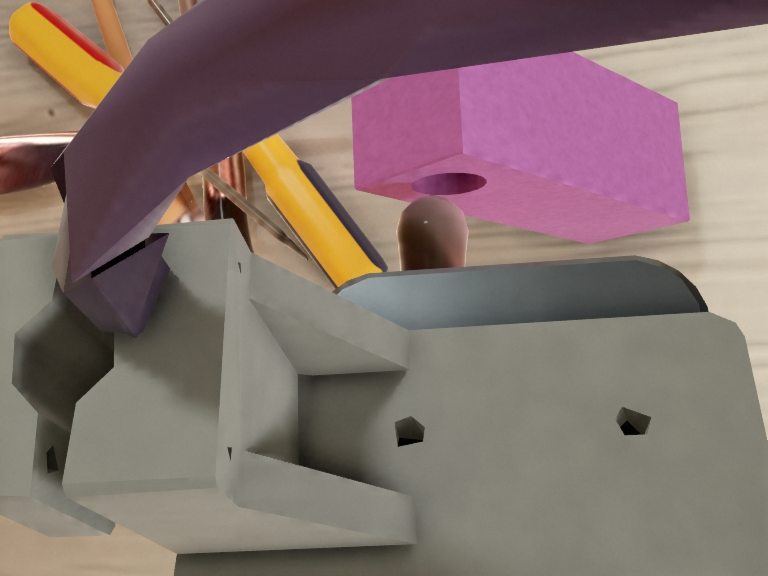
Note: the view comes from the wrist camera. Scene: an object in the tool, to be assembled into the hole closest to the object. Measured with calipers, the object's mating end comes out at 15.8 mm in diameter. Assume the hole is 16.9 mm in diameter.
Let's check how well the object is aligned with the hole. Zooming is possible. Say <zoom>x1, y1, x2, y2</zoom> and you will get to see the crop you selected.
<zoom>340, 80, 530, 270</zoom>
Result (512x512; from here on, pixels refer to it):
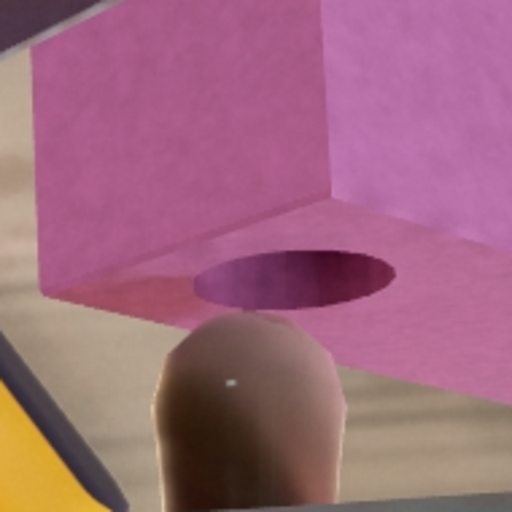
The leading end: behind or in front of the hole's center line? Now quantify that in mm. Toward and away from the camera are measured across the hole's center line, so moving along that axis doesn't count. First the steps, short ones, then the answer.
Leading end at [244, 317], hole at [293, 281]
Gap along the axis ≈ 2.8 mm
Pushed straight in, it lands at [242, 284]
Its miss has a component of 0.5 px away from the viewer
Scale that way ≈ 3.48 px/mm
Offset = 0.5 / 3.48 = 0.1 mm
Answer: Behind, 0.1 mm
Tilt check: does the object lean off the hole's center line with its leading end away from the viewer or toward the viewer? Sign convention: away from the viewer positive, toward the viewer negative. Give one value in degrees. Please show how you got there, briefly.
Leading end at [244, 317]
10 mm back along its center line: [251, 430]
If it were straight, that would be at [250, 435]
The difference has a component of 3.4 px toward the viewer
At about 2.78 px/mm, that's 3.4 / 2.78 = 1.2 mm
Its rear end leans asin(1.2 / 10) = 7° that way, so its leading end points away from the viewer
Answer: 7
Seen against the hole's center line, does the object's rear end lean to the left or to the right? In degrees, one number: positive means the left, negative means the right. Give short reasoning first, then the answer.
Leading end at [244, 317]
10 mm back along its center line: [251, 430]
If it were straight, that would be at [250, 435]
The difference has a component of 1.5 px to the right
At about 12.23 px/mm, that's 1.5 / 12.23 = 0.1 mm
Its rear end leans asin(0.1 / 10) = 1° that way, so its leading end points to the left
Answer: -1
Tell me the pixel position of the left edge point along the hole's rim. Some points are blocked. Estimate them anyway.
[190, 287]
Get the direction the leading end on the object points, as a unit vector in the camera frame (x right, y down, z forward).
[-0.04, -0.95, 0.30]
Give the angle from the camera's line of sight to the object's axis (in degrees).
67 degrees
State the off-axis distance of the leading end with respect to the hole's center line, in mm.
4.2 mm
